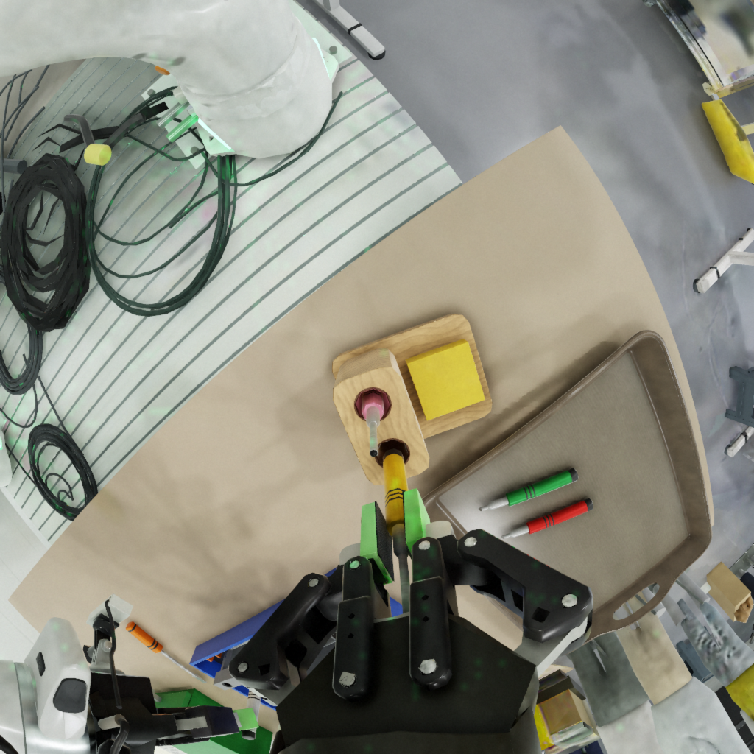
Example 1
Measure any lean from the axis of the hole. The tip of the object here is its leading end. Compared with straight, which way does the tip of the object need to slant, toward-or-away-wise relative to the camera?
Away from the camera
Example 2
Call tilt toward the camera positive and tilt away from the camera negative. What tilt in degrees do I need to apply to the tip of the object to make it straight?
-2.4°
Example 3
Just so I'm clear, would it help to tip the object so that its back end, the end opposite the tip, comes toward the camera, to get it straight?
Yes
